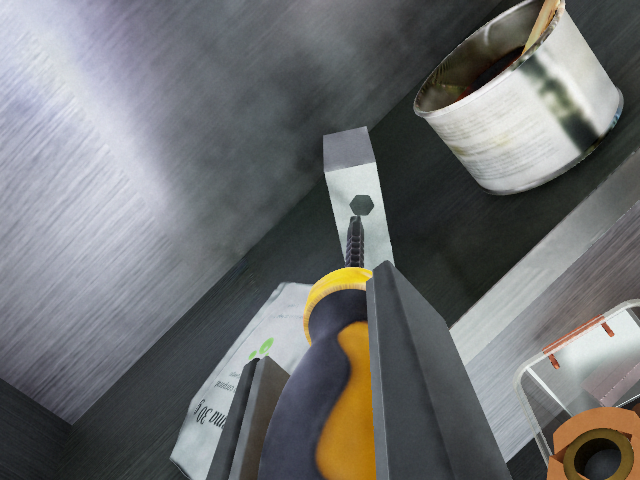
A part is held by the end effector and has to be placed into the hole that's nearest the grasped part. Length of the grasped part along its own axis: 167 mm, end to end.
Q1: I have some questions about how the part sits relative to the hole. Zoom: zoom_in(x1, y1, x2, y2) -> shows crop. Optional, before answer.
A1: zoom_in(310, 170, 410, 270)
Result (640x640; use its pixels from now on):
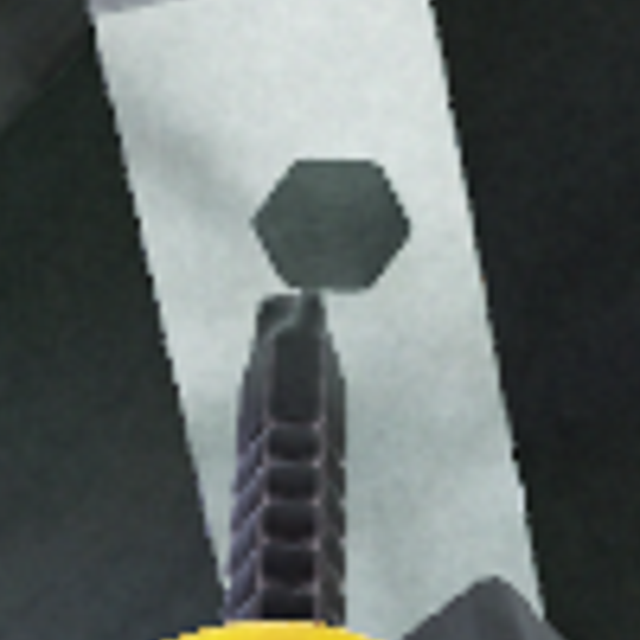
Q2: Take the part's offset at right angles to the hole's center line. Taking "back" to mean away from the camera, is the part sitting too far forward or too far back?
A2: too far back
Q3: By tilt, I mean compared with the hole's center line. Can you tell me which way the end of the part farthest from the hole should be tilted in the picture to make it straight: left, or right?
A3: Right
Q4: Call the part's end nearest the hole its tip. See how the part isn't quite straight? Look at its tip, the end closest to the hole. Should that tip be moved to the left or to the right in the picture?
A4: Left
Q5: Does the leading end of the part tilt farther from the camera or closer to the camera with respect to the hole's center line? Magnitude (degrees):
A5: 5° farther
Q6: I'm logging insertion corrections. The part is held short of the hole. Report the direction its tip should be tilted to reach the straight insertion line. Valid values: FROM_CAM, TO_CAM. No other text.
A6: TO_CAM
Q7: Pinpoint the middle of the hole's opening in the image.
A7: (332, 225)
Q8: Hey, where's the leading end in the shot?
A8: (296, 298)
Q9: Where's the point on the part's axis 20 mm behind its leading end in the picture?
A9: (293, 426)
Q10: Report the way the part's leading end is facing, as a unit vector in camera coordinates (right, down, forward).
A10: [0.07, -0.39, 0.92]
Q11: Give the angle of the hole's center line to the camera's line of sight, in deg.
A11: 24
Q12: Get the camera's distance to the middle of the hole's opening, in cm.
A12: 21.9 cm
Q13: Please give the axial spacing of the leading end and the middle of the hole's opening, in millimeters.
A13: 4.7
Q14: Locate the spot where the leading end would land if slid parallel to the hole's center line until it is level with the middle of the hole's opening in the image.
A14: (292, 266)
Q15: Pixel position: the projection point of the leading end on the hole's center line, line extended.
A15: (337, 257)
